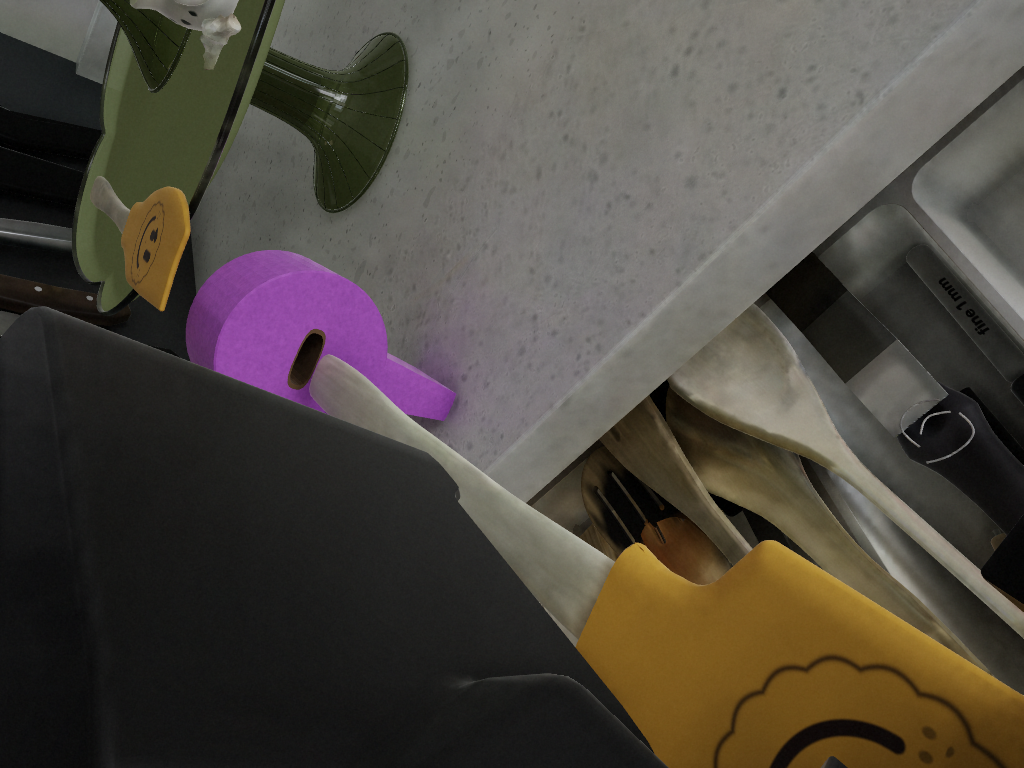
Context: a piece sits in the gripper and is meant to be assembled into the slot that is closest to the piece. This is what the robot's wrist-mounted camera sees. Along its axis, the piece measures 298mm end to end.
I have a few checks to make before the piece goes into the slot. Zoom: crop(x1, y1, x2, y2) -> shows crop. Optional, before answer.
crop(260, 320, 400, 460)
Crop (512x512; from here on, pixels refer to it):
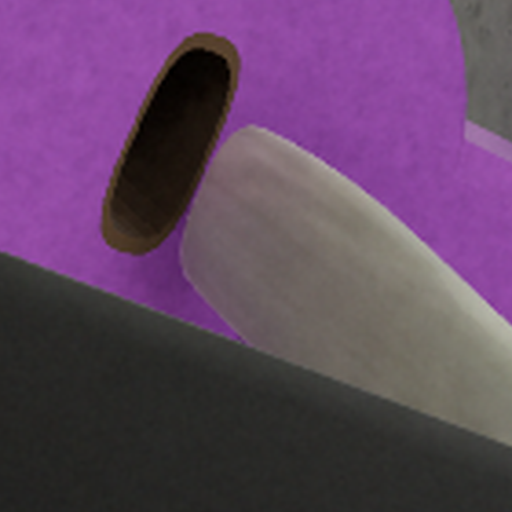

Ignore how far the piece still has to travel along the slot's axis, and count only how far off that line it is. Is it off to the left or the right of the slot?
right

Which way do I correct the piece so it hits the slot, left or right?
left

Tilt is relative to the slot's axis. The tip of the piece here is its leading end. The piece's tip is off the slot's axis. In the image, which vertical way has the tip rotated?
Down

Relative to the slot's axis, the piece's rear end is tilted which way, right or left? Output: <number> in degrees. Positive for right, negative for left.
-2.6

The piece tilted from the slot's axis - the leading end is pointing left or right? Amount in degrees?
2.6° right

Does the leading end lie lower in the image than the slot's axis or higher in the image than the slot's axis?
lower

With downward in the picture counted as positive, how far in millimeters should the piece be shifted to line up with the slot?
-3 mm

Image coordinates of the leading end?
[215, 192]

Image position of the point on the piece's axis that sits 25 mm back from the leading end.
[296, 262]

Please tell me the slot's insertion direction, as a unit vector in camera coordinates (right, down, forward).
[-0.57, -0.32, 0.76]

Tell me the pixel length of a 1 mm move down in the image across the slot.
8.5

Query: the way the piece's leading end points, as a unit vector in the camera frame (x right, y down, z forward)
[-0.53, -0.29, 0.80]

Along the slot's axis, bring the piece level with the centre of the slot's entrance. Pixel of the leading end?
[184, 167]

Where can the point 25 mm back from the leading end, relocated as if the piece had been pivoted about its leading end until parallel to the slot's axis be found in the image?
[308, 268]

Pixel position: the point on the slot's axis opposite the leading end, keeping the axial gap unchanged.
[201, 169]
